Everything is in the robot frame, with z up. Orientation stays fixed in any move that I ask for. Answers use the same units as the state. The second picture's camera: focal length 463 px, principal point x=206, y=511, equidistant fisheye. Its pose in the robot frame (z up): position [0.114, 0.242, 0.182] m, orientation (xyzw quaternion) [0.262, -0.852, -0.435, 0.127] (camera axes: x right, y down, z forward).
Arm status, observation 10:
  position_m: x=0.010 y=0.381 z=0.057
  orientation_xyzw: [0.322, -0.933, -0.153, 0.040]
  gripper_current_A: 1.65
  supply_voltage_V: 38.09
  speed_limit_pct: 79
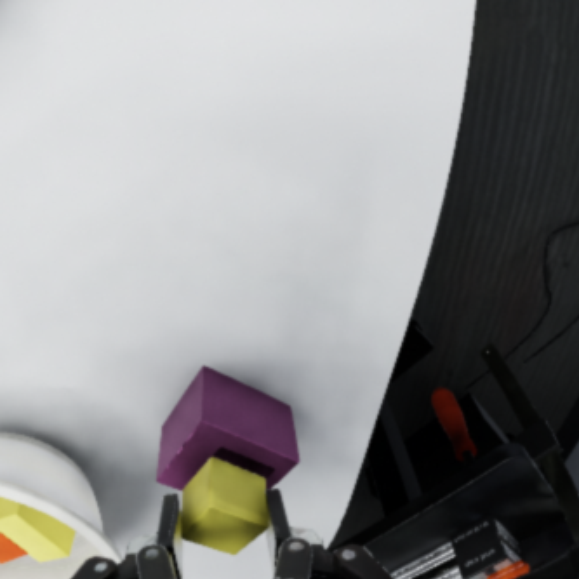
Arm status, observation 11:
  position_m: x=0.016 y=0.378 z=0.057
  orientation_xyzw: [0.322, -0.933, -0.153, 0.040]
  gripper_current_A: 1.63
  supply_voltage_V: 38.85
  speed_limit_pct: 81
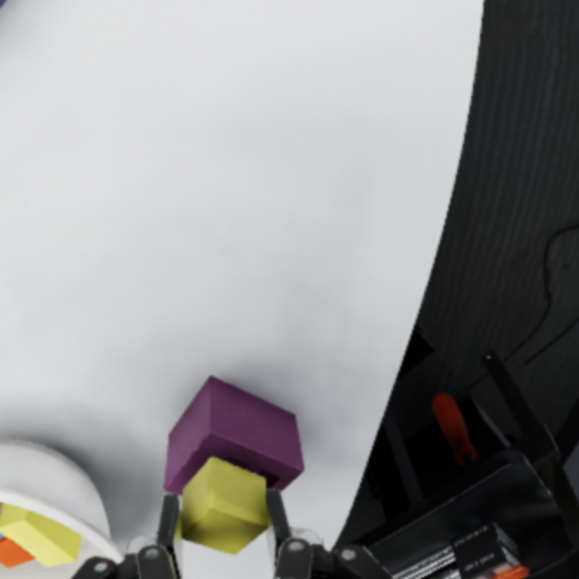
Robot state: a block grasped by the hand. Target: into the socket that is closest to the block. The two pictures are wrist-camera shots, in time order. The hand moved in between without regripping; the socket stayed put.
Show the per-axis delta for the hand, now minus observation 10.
x=0.006 y=-0.003 z=0.000

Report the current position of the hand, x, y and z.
x=0.016 y=0.378 z=0.057

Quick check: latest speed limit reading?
81%
